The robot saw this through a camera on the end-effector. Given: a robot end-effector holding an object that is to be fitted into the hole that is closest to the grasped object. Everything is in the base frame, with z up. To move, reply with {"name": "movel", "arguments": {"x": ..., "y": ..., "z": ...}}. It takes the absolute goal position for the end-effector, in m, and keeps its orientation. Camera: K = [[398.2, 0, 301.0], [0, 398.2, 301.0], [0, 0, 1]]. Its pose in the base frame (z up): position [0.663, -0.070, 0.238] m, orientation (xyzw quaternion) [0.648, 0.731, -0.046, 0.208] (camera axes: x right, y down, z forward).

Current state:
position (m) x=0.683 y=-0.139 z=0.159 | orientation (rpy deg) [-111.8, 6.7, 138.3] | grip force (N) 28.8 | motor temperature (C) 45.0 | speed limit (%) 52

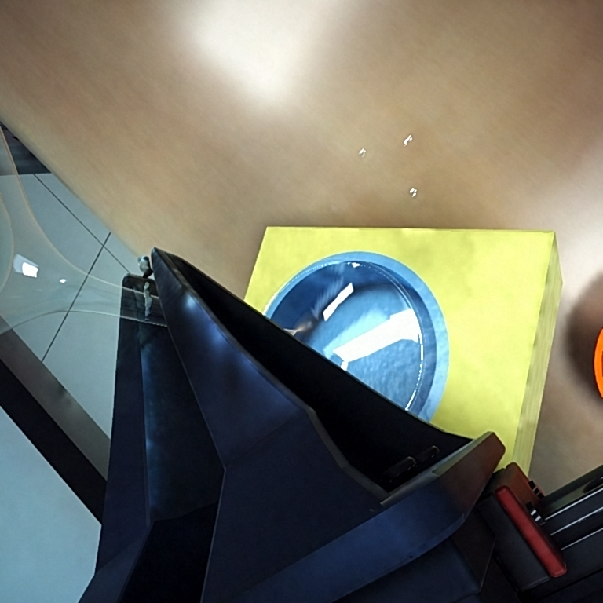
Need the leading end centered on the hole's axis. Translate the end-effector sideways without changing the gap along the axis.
{"name": "movel", "arguments": {"x": 0.683, "y": -0.139, "z": 0.159}}
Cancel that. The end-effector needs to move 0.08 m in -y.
{"name": "movel", "arguments": {"x": 0.683, "y": -0.219, "z": 0.159}}
